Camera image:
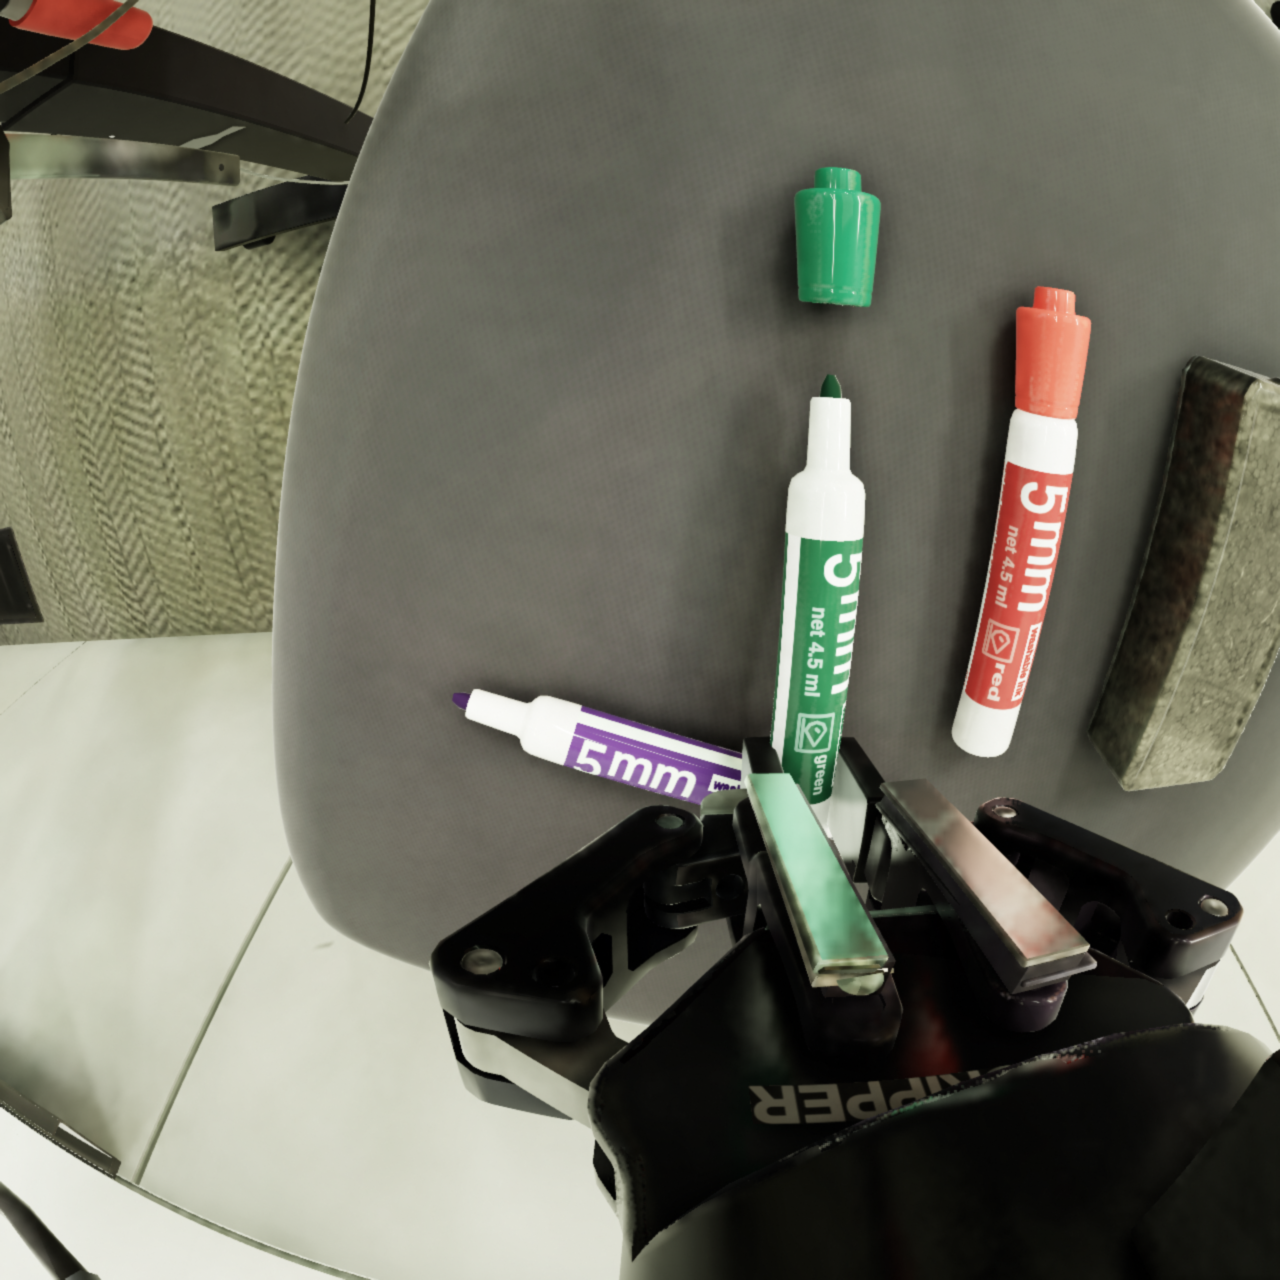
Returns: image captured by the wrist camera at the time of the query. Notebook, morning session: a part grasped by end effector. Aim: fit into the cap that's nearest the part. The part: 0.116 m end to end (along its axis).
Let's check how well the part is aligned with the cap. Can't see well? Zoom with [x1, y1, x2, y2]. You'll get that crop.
[670, 260, 970, 560]
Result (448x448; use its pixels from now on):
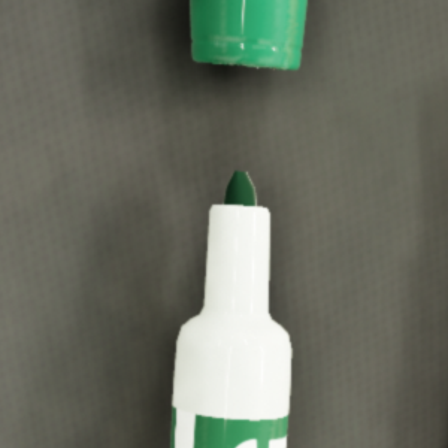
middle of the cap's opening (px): (245, 65)
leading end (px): (240, 171)
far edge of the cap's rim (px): (245, 66)
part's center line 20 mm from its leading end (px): (236, 307)
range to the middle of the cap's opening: 14.8 cm
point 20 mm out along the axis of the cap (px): (238, 199)
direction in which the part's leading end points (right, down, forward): [0.00, -0.94, -0.34]

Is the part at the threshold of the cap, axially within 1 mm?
no
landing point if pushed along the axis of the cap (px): (246, 65)

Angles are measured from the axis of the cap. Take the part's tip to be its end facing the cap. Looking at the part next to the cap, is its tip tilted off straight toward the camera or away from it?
Its tip is tilted off away from the camera.

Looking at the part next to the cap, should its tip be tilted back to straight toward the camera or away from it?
Its tip should be tilted back toward the camera.

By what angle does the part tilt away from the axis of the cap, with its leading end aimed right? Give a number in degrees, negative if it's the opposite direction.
-2
